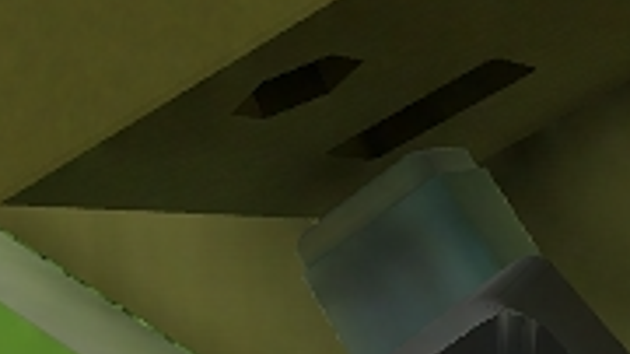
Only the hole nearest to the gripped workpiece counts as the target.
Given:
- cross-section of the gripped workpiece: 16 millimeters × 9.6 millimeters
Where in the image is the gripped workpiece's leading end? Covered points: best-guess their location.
(375, 191)
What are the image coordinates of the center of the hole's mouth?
(430, 111)
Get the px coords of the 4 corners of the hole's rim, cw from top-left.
(320, 154), (493, 56), (539, 68), (373, 160)
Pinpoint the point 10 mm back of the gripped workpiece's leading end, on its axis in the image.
(437, 293)
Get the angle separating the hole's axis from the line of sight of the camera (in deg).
76.1°
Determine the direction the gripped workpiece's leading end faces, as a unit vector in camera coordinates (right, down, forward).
[-0.48, -0.82, 0.32]
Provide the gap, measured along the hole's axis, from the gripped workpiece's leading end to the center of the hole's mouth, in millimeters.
3 mm
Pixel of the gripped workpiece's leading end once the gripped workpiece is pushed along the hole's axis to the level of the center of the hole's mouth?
(359, 156)
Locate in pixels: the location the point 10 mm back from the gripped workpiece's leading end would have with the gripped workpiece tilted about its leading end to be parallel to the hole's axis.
(424, 299)
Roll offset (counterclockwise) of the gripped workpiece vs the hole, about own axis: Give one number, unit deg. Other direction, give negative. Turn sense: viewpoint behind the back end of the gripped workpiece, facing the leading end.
+5.9
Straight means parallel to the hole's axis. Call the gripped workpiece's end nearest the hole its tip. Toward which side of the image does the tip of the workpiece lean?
Left
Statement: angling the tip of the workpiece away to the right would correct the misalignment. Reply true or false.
true
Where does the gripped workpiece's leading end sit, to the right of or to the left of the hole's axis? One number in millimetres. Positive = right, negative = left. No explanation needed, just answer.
-7
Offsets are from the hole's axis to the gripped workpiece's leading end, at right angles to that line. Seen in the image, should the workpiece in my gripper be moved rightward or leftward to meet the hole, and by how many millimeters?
Rightward, 7 mm
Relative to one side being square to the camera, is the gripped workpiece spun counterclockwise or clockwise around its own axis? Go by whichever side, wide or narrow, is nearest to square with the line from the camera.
counterclockwise
